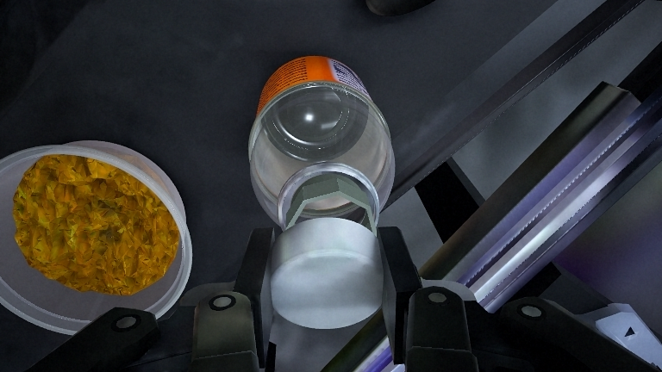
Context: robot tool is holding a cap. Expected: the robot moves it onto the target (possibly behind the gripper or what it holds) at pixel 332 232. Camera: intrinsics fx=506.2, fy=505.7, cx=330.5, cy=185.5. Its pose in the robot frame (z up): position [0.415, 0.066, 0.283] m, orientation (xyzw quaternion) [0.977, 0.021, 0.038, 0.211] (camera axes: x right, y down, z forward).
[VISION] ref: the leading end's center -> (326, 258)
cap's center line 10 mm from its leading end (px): (327, 284)
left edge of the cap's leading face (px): (269, 264)
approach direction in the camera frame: [-0.06, -0.41, 0.91]
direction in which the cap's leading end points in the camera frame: [-0.05, -0.63, 0.77]
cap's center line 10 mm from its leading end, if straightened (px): (328, 277)
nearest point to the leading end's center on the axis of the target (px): (334, 245)
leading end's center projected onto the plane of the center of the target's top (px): (324, 245)
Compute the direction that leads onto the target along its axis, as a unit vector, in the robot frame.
[0.00, 0.00, -1.00]
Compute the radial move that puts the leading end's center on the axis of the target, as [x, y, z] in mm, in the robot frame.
[2.2, 4.7, 0.0]
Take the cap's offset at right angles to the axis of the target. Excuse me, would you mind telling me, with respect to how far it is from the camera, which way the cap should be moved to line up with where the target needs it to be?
Nearer the camera
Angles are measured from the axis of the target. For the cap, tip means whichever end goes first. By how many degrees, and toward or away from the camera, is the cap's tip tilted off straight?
15 degrees, toward the camera.
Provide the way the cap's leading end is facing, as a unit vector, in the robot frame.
[-0.01, 0.26, -0.97]
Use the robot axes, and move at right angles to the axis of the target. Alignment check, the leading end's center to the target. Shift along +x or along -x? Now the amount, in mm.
2 mm +x
